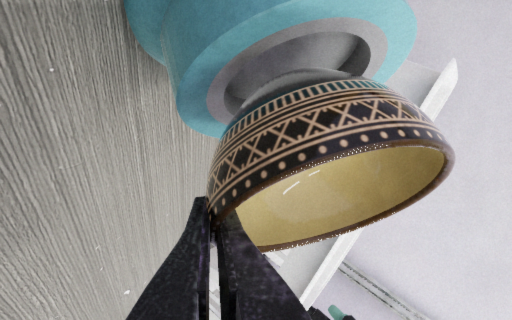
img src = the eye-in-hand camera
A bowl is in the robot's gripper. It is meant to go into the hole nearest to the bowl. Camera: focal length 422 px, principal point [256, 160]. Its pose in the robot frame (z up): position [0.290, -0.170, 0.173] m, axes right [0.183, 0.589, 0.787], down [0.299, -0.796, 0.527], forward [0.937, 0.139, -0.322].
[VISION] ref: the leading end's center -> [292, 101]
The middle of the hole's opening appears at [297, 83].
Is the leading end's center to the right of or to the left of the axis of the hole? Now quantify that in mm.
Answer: 5.9 mm left
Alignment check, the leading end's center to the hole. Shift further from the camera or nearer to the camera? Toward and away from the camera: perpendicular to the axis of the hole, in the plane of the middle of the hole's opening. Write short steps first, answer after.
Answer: Leading end at [292, 101], hole at [297, 83]
Gap along the axis ≈ 14.6 mm
Pushed straight in, it lands at [283, 78]
Its miss has a component of 9.6 px nearer to the camera
Scale that way ≈ 0.9 px/mm
Offset = 9.6 / 0.9 = 10.7 mm
So: further
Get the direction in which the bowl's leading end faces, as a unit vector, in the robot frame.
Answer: [0.10, 0.60, -0.80]
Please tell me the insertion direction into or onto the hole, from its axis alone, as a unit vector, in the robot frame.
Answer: [0.00, 0.60, -0.80]
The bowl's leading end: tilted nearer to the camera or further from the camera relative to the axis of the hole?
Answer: further
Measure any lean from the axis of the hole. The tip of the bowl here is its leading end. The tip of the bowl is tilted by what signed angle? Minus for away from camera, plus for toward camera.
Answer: -6°
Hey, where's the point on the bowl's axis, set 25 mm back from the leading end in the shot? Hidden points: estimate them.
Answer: [307, 142]
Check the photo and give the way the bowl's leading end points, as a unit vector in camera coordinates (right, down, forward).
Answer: [-0.26, -0.86, 0.44]
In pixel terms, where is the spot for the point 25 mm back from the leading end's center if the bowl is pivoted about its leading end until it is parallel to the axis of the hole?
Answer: [307, 144]
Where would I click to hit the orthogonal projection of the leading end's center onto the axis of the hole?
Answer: [305, 105]
